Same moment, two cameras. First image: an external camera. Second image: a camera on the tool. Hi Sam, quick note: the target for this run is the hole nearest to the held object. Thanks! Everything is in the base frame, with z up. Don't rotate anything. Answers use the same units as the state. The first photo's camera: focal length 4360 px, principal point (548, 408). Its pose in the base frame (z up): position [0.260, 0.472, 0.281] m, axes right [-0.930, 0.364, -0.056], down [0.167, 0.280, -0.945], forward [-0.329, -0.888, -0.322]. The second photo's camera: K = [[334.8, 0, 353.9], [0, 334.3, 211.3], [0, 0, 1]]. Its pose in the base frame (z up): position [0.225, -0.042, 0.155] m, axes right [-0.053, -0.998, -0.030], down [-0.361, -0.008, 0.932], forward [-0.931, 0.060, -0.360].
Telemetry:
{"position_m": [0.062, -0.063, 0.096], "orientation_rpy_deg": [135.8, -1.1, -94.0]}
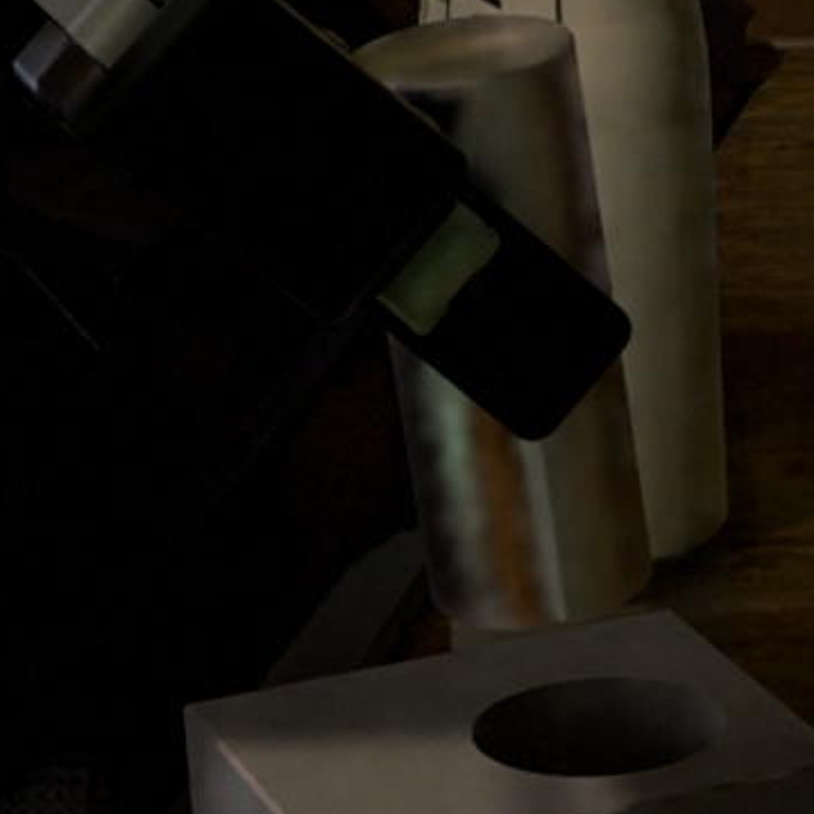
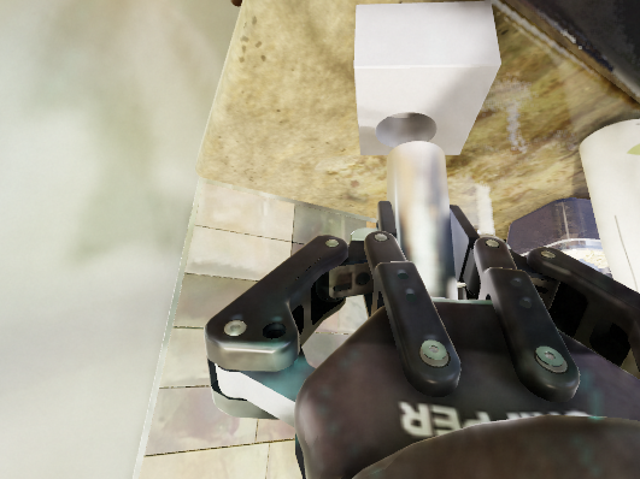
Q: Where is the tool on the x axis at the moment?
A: 0.062 m
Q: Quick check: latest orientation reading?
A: [135.8, -1.1, -94.0]
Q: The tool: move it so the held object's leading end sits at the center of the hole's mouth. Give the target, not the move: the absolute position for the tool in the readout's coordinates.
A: [0.056, -0.059, 0.075]
